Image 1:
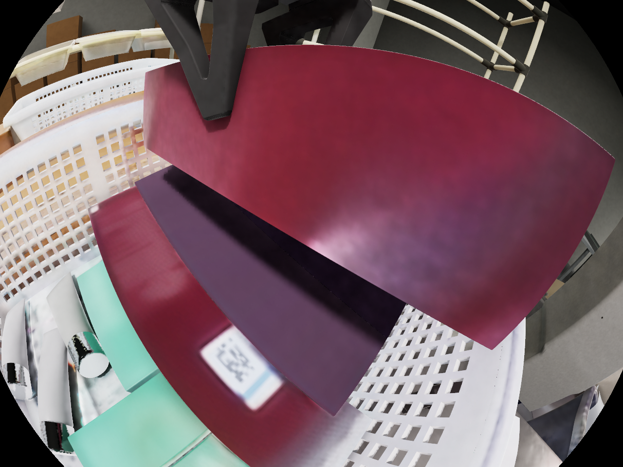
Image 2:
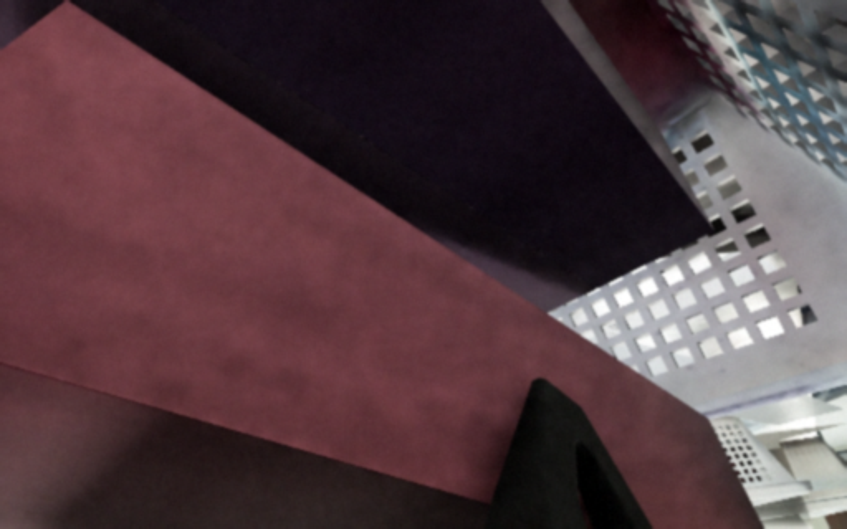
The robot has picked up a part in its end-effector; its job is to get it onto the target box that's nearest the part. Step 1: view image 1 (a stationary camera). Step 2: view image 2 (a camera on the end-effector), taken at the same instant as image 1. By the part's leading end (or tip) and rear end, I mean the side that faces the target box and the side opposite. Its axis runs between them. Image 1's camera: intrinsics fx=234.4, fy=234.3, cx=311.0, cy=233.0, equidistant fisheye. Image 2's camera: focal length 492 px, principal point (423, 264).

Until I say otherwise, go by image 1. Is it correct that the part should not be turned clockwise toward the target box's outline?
No
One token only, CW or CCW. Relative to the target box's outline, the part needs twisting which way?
CW
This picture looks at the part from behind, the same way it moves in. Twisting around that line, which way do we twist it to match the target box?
Clockwise.
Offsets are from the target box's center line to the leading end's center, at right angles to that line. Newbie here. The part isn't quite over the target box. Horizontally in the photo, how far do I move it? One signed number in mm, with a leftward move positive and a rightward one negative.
+19.4 mm
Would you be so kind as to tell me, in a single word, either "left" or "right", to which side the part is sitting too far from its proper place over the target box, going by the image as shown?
right
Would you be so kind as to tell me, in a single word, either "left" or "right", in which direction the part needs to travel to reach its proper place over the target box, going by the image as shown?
left
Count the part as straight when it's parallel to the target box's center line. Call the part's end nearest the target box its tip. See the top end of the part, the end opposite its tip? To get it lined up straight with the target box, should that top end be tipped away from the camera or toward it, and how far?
Toward the camera, 12 degrees.
